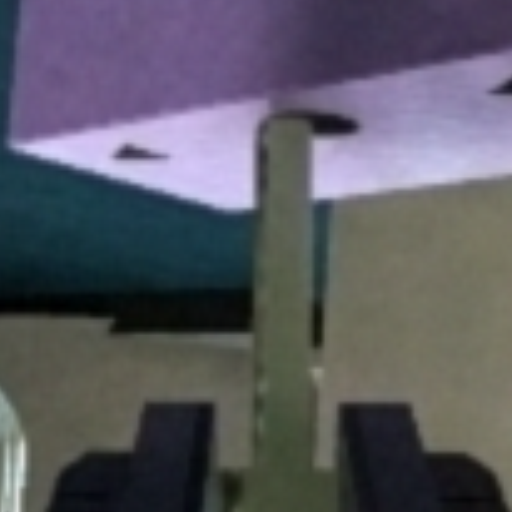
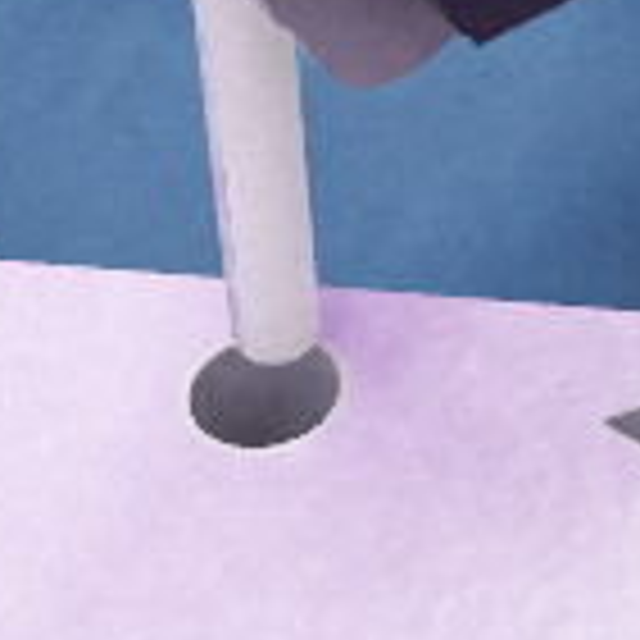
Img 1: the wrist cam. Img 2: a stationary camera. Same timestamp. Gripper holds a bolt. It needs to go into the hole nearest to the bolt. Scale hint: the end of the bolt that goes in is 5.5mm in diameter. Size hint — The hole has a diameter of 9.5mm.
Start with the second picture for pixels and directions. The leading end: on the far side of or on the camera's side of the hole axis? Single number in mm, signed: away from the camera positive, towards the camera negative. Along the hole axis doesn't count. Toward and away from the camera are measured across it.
4
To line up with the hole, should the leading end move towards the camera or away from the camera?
towards
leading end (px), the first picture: (284, 123)
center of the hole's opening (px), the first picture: (312, 124)
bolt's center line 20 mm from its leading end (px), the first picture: (281, 323)
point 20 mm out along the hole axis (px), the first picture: (299, 321)
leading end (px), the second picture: (276, 334)
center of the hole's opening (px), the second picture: (264, 390)
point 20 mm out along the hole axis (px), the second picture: (218, 145)
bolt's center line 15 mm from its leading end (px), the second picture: (258, 157)
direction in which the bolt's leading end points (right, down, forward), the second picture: [0.04, 0.79, 0.61]
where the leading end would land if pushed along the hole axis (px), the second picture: (277, 344)
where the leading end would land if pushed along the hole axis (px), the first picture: (284, 115)
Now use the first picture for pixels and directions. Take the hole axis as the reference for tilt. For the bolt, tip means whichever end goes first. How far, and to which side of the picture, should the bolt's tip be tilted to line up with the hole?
3° to the right
